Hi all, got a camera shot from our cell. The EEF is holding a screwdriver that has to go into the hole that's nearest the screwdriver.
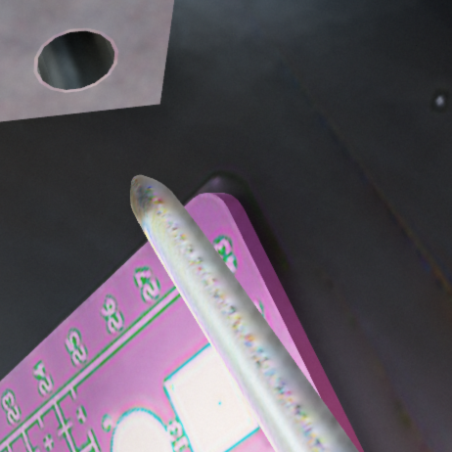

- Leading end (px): [137, 179]
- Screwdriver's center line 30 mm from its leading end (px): [271, 393]
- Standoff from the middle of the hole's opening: 16.2 mm
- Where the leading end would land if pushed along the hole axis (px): [91, 55]
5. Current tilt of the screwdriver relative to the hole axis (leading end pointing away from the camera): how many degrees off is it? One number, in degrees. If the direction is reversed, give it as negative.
17.0
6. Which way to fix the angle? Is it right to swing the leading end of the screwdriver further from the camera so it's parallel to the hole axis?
No
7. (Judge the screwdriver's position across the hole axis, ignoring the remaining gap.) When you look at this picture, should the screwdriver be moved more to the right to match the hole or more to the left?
left
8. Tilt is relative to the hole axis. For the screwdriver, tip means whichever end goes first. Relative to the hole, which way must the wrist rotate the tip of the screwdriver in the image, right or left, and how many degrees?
Right, 6.4 degrees
